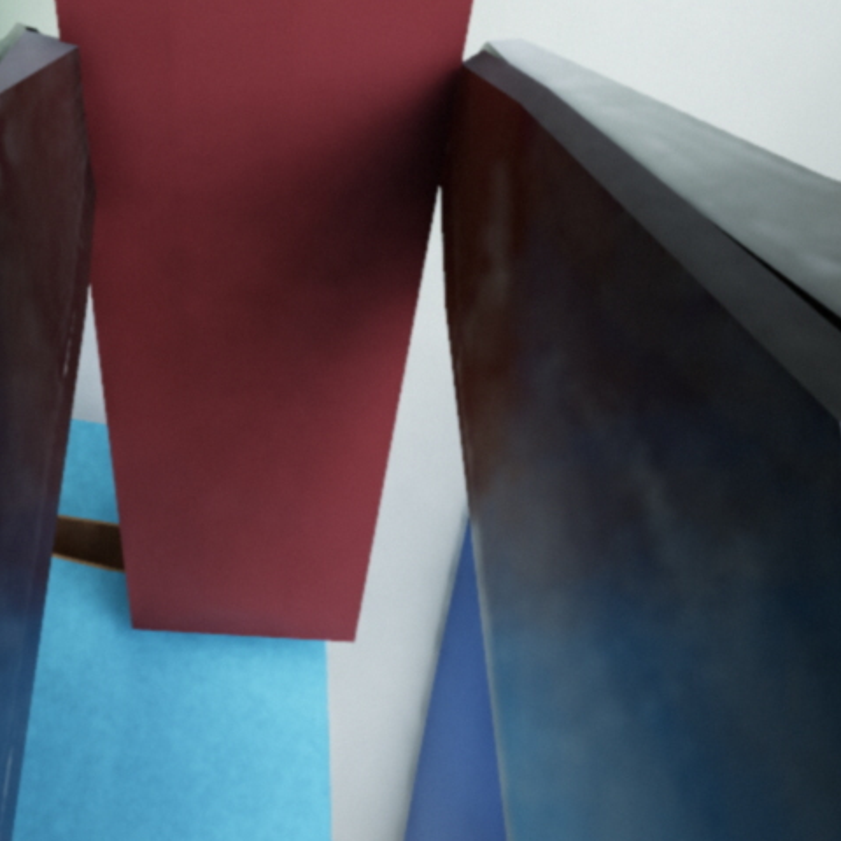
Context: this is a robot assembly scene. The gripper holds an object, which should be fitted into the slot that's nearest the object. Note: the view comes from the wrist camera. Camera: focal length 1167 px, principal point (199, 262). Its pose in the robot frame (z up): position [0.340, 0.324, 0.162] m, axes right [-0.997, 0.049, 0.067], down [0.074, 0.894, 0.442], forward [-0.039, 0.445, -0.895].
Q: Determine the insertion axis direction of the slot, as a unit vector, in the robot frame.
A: [0.26, 0.86, -0.43]
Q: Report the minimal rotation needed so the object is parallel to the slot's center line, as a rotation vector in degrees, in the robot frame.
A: [-7, -5, -14]
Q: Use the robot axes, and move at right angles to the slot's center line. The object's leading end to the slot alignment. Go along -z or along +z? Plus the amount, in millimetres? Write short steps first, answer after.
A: Move right ≈ -10.0 mm, along [-0.96, 0.27, -0.04]
Move down in the image ≈ -10.5 mm, along [0.08, 0.43, 0.90]
z: -10.0 × -0.04 + -10.5 × 0.9 = -9.0 mm
So: -z, 9.0 mm
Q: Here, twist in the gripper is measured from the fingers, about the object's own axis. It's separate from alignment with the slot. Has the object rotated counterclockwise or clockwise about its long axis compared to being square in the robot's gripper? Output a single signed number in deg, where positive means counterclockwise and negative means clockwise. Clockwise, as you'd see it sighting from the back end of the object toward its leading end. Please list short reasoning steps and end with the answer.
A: Across its leading end, its midline runs from (133, 615) to (354, 628)
Square in the fingers, that would run from (133, 618) to (354, 625)
So it's rolled about 2° clockwise
So: -2
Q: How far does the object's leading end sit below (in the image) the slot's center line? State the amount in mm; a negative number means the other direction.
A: 10.5
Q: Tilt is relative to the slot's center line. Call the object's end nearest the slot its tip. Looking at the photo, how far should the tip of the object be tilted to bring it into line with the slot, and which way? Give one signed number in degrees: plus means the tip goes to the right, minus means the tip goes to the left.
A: -15°
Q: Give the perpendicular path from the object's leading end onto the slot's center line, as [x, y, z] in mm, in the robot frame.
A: [8.7, -7.2, -9.0]
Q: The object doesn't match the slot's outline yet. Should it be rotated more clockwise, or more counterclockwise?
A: It should be rotated more counterclockwise.
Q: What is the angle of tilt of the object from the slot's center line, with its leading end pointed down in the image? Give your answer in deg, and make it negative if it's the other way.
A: 6
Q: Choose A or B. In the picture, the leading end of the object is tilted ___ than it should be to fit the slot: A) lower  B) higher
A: A
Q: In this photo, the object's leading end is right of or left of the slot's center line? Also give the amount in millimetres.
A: right, 10.0 mm
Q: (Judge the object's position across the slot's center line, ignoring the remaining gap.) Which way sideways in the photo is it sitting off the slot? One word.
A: right
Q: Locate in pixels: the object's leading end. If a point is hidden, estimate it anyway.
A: (243, 621)
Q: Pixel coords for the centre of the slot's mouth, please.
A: (156, 553)
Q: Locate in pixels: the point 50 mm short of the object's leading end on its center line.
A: (246, 367)
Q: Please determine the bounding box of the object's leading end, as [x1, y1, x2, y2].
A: [132, 600, 354, 643]
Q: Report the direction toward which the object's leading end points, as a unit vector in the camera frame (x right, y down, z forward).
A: [0.02, 0.70, 0.72]
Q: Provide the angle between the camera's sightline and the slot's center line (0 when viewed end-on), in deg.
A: 27°
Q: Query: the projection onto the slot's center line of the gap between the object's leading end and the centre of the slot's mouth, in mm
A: 5.7 mm
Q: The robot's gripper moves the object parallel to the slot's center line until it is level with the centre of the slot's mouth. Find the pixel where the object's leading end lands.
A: (231, 638)
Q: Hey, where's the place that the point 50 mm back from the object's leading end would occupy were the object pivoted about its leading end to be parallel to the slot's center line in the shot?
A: (393, 422)
